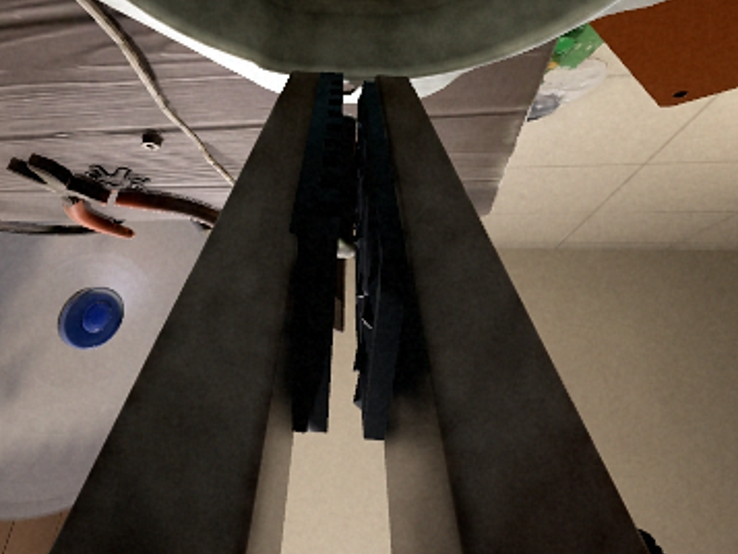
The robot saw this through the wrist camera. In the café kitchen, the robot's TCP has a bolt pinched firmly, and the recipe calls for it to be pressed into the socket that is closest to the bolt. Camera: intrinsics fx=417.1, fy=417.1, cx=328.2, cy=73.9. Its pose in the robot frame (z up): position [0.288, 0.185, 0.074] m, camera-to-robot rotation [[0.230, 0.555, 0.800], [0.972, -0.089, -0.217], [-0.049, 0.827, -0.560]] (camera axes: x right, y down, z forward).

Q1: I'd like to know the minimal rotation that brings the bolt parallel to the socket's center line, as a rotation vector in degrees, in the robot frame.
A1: [-1, -2, 0]

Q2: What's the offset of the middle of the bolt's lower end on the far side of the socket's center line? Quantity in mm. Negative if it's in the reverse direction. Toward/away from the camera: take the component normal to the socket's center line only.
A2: 3.0

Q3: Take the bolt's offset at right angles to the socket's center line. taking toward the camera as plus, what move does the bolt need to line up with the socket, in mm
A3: +3.0 mm

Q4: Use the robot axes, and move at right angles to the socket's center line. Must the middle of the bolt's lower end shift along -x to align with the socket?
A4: Yes

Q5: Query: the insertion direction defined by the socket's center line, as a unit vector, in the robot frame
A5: [0.00, 0.00, -1.00]

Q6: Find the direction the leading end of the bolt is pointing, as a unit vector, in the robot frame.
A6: [-0.03, 0.02, -1.00]

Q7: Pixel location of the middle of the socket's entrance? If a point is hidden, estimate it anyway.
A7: (344,89)

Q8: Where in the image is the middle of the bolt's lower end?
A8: (346,116)

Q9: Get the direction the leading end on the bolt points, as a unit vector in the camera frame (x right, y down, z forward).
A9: [0.06, -0.85, 0.53]

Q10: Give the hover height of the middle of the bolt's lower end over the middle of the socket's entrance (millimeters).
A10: 4.7 mm

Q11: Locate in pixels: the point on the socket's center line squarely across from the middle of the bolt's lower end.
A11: (344,109)

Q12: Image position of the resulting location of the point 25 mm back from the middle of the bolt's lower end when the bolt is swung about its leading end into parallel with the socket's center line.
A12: (342,247)

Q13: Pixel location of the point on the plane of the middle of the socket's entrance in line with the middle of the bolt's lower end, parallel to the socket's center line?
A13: (347,96)
